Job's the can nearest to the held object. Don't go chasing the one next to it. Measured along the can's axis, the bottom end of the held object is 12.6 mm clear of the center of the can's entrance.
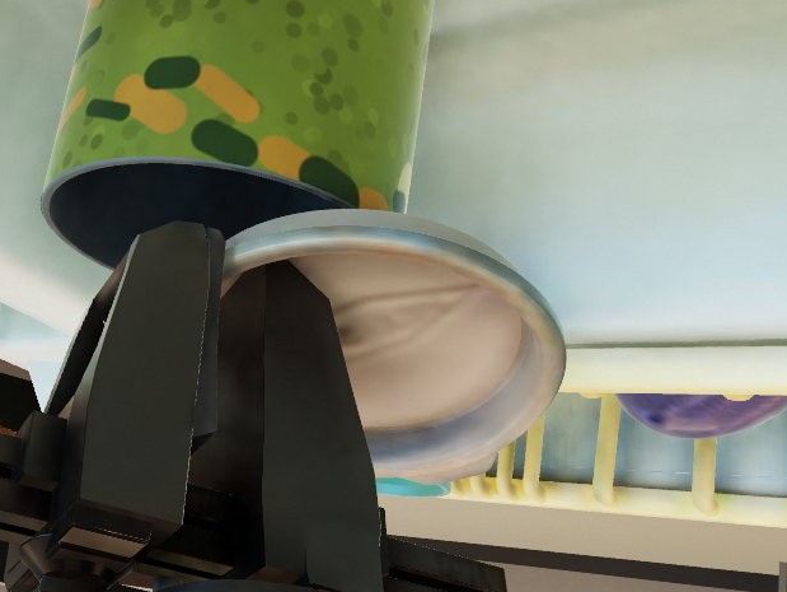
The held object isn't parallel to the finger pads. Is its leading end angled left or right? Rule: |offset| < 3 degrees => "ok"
Right

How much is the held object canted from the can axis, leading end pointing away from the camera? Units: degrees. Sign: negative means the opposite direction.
20

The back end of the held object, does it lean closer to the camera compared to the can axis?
Yes

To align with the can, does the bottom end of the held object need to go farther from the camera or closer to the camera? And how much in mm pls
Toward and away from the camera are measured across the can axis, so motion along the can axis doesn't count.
2.3 mm farther

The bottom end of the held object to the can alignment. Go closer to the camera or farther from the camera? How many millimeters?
2.3 mm farther

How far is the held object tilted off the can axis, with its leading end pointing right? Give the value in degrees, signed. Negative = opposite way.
-3

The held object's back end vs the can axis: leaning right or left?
Right
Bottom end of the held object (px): (353, 331)
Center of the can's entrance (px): (215, 244)
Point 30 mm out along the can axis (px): (184, 408)
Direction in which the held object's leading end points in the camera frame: [0.15, -0.79, 0.60]
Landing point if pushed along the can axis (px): (363, 261)
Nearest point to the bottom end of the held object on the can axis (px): (203, 311)
